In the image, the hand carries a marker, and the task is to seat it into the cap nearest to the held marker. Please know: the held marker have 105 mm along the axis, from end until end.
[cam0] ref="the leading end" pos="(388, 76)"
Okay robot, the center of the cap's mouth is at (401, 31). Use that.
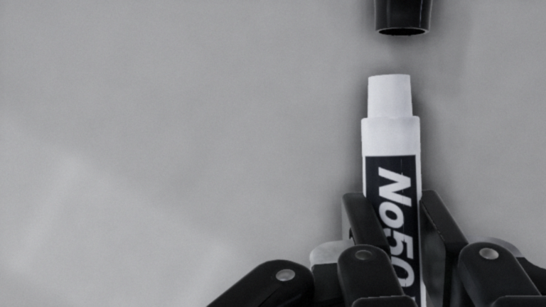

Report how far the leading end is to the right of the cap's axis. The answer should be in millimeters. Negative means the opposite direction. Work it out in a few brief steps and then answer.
Leading end at (388, 76), cap at (401, 31)
Gap along the axis ≈ 13.1 mm
Pushed straight in, it lands at (390, 32)
Its miss has a component of 11.0 px to the left
Scale that way ≈ 3.49 px/mm
Offset = 11.0 / 3.49 = 3.2 mm
Answer: -3.2
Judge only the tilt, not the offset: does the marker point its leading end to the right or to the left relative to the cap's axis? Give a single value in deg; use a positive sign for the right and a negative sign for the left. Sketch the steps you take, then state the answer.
Leading end at (388, 76)
50 mm back along its center line: (393, 245)
If it were straight, that would be at (381, 244)
The difference has a component of 11.9 px to the right
At about 3.42 px/mm, that's 11.9 / 3.42 = 3.5 mm
Its tail end leans asin(3.5 / 50) = 4° that way, so its leading end points to the left
Answer: -4
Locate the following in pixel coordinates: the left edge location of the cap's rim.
(378, 32)
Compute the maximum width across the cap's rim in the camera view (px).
46
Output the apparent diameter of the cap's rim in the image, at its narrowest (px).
8
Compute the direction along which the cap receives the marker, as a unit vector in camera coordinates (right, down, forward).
[0.03, -1.00, -0.05]
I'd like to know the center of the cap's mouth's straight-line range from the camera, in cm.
17.0 cm
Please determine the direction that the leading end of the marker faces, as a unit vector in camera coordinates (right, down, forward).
[-0.03, -1.00, -0.02]
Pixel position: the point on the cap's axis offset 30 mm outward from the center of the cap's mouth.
(397, 134)
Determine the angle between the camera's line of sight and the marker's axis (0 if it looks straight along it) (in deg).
84
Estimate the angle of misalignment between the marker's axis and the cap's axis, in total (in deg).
4
